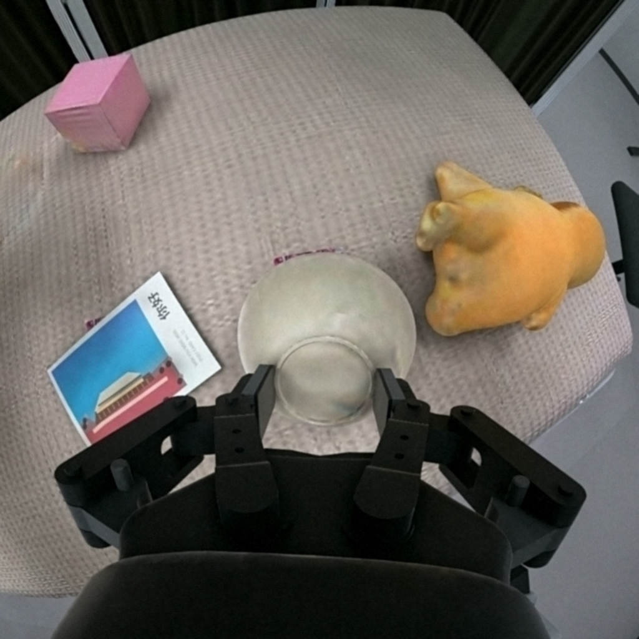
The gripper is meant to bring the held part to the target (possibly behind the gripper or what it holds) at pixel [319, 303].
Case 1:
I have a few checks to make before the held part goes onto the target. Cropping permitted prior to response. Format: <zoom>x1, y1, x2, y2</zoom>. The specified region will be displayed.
<zoom>220, 200, 540, 520</zoom>
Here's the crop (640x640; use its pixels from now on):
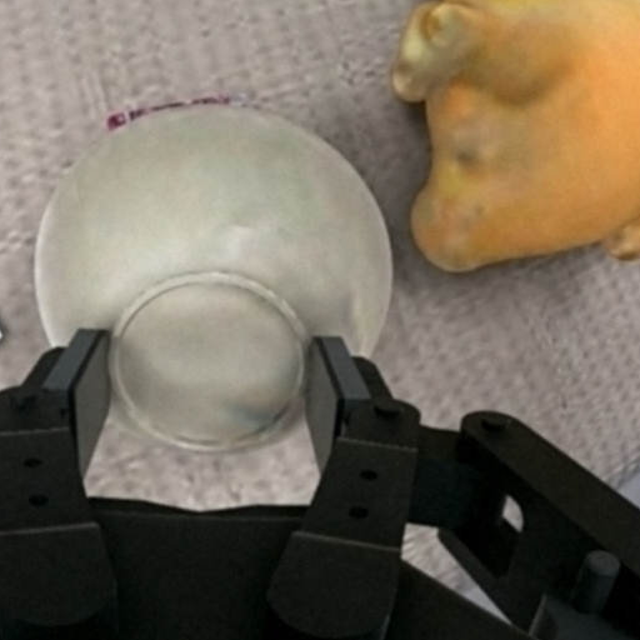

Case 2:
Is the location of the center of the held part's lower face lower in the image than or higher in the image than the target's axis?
lower

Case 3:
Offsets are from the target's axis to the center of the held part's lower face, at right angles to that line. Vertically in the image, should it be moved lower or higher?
Higher
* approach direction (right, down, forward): [-0.12, 0.14, 0.98]

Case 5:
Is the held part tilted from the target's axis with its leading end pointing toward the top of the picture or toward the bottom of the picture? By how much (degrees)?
up, 25°

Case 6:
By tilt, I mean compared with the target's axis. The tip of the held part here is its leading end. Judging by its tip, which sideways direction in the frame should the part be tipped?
Left

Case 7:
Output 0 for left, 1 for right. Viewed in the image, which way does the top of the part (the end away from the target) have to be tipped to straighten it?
1
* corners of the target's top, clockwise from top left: [104, 114], [246, 90], [295, 300], [148, 332]
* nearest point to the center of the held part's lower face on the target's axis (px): [214, 182]
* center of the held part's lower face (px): [212, 282]
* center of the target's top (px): [199, 206]
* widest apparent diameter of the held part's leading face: 356 px
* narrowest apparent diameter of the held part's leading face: 326 px
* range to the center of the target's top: 25.8 cm

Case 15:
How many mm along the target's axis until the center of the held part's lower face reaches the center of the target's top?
Hard to tell when looking along the axis: about 29 to 56 mm. A look from the side would settle it.
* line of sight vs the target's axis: 13°
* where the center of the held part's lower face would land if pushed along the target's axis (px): [197, 290]
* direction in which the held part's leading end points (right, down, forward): [0.04, -0.29, 0.96]
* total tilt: 26°
